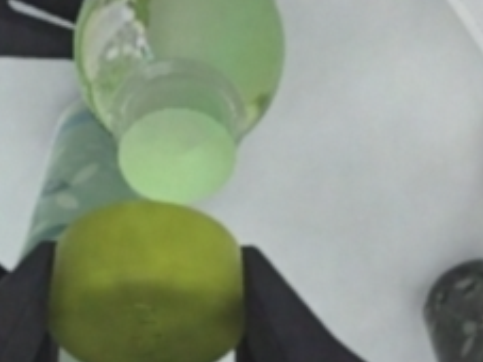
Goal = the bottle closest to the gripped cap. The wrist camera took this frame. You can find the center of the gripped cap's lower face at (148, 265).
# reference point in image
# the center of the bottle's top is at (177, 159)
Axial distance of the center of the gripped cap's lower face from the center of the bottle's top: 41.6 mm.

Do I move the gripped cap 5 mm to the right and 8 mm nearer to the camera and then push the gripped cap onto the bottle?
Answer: Not yet. That move goes the wrong way. Swing the gripped cap's tail end 7° nearer to the camera, pivoting on its leading end. Shift the gripped cap 5 mm to the right and 8 mm further from the camera. Then slide it straight on.
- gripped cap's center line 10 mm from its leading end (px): (146, 315)
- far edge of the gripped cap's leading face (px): (147, 317)
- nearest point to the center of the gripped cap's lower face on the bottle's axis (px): (175, 298)
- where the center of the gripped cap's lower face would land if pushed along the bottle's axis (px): (157, 128)
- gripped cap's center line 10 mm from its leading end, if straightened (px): (145, 310)
